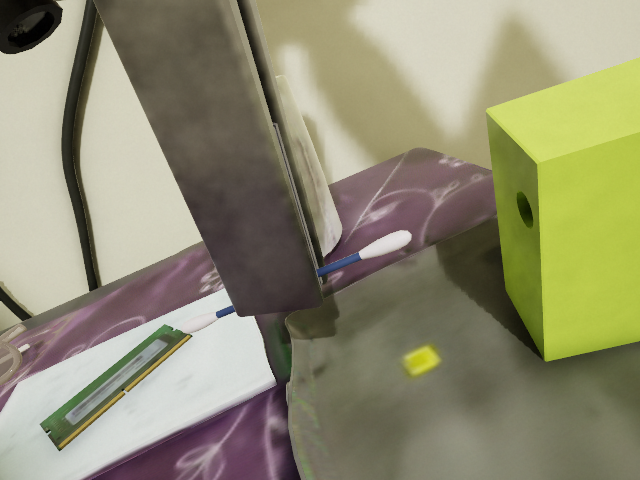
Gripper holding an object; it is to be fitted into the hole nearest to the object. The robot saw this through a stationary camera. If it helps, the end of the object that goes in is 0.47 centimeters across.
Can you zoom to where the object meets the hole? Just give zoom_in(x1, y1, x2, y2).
zoom_in(300, 60, 630, 390)
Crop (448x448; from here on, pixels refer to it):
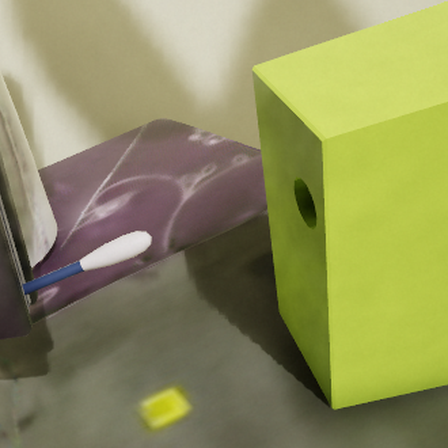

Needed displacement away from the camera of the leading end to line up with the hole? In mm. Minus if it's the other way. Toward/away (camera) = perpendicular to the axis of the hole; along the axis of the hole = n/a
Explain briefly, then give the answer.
Leading end at (151, 236), hole at (304, 203)
Gap along the axis ≈ 28.7 mm
Pushed straight in, it lands at (303, 192)
Its miss has a component of 1.5 px toward the camera
Scale that way ≈ 1.64 px/mm
Offset = 1.5 / 1.64 = 0.9 mm
Final answer: 0.9

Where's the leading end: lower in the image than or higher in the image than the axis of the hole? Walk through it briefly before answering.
Leading end at (151, 236), hole at (304, 203)
Gap along the axis ≈ 28.7 mm
Pushed straight in, it lands at (303, 192)
Its miss has a component of 10.5 px up in the image
Scale that way ≈ 5.38 px/mm
Offset = 10.5 / 5.38 = 2.0 mm
Final answer: higher

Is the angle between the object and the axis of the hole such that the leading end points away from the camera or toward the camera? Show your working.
If it were straight, the object would be seen about 88° from end-on
It's seen about 97° from end-on
Its rear end leans 97 - 88 = 9° away from the camera, so its leading end points toward the camera
Final answer: toward

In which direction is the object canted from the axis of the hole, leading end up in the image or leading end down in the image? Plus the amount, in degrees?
up, 7°

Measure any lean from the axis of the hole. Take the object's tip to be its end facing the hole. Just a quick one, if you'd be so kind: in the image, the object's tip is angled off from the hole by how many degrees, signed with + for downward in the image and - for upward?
-7°

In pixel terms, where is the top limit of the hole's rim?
(296, 177)

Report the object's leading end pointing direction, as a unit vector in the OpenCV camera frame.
[0.86, -0.39, -0.33]

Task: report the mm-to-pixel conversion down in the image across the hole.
5.4

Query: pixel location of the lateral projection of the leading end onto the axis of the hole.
(154, 246)
